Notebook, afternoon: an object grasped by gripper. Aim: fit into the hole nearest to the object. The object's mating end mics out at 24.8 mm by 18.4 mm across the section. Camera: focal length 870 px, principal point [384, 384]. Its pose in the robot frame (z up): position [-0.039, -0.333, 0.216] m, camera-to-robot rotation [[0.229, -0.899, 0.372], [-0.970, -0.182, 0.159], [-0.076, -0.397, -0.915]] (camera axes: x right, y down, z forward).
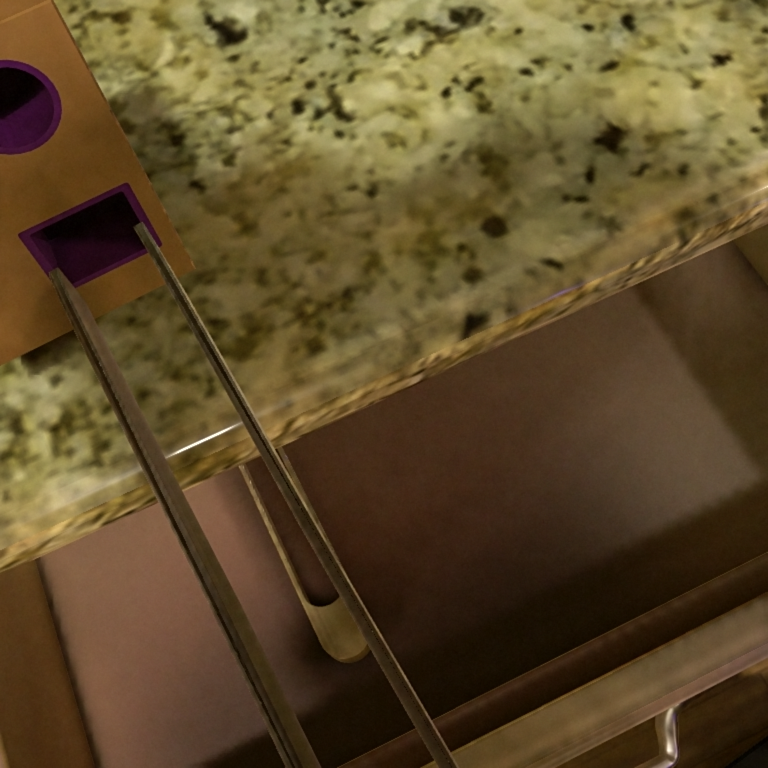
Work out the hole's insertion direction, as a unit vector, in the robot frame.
[0.72, 0.64, -0.25]
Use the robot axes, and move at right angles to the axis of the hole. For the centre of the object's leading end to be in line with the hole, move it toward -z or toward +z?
-z
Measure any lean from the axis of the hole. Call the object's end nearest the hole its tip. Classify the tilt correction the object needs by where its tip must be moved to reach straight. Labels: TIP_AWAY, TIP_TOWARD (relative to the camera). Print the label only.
TIP_AWAY
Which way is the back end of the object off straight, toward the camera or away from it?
Away from the camera, by 7°.
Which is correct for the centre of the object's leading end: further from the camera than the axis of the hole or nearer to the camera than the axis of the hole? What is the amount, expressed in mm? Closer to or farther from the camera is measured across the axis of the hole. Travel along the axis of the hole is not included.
10 mm nearer
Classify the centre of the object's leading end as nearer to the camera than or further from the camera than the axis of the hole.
nearer
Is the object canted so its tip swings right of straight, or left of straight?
Left
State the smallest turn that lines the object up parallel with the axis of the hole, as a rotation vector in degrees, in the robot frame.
[-6, 5, -3]
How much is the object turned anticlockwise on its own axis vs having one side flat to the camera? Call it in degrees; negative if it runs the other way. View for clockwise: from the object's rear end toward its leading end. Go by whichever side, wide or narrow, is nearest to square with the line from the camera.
5
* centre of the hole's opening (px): [93, 240]
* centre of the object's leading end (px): [109, 265]
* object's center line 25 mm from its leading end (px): [147, 337]
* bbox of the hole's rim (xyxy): [28, 190, 153, 287]
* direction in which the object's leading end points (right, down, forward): [-0.50, -0.72, 0.48]
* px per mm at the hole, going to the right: 3.9
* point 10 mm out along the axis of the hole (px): [102, 261]
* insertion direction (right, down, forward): [-0.44, -0.67, 0.60]
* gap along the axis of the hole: 24 mm
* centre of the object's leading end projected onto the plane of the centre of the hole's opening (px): [85, 210]
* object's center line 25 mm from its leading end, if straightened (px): [136, 330]
